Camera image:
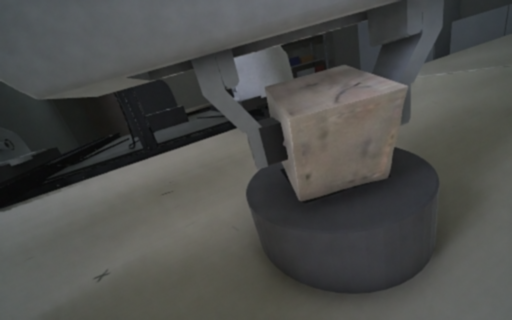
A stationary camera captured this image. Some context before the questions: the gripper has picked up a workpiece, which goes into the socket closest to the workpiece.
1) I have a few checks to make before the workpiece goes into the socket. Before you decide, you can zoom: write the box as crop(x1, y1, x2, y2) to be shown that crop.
crop(190, 60, 440, 310)
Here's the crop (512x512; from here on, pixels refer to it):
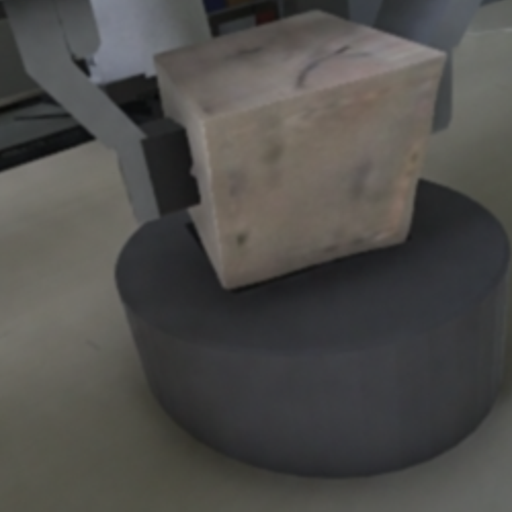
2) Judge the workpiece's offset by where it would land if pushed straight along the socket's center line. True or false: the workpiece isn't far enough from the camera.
True
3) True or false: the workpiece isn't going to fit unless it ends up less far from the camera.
False
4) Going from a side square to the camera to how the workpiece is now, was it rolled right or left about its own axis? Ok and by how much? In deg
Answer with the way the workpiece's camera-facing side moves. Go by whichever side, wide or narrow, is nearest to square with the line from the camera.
right, 23°
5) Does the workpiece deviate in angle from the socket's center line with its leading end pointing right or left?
left
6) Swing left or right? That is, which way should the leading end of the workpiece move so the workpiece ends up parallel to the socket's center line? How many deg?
right, 5°
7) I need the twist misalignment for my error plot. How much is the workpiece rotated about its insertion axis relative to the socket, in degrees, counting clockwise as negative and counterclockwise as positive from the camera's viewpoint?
-3°
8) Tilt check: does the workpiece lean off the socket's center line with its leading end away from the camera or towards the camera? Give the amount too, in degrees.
away, 14°
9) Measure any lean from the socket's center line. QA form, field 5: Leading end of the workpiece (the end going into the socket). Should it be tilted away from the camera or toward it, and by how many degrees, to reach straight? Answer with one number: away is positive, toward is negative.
-14°
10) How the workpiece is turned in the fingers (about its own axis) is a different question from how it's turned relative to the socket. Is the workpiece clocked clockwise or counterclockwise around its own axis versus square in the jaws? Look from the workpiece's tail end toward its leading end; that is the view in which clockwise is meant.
clockwise
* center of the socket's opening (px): (279, 229)
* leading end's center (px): (275, 213)
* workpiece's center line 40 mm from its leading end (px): (270, 53)
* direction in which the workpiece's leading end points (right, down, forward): [0.22, 0.79, 0.58]
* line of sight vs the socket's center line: 63°
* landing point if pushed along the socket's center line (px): (279, 245)
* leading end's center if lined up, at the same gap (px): (274, 200)
